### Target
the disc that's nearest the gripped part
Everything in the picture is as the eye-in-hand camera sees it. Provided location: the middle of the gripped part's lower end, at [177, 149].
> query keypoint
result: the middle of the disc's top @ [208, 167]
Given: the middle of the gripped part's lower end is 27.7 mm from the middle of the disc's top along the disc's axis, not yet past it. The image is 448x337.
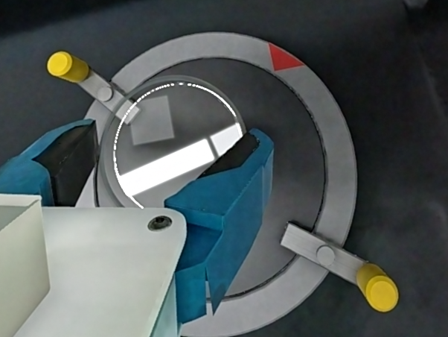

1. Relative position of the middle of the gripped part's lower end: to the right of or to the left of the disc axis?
left
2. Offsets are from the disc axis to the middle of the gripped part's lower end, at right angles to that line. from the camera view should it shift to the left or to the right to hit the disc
to the right
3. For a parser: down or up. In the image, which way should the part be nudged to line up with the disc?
down
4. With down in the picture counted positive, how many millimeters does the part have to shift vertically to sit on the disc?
13 mm
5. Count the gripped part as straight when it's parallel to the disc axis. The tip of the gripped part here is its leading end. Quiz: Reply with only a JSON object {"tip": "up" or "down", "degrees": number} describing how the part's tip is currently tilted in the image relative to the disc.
{"tip": "up", "degrees": 5}
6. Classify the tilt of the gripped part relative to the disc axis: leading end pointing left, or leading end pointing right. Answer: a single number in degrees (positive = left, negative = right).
-1
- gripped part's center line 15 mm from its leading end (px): [169, 151]
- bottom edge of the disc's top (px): [204, 299]
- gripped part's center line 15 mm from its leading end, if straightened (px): [170, 148]
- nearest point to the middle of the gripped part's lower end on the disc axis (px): [199, 169]
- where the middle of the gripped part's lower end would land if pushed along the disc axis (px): [189, 149]
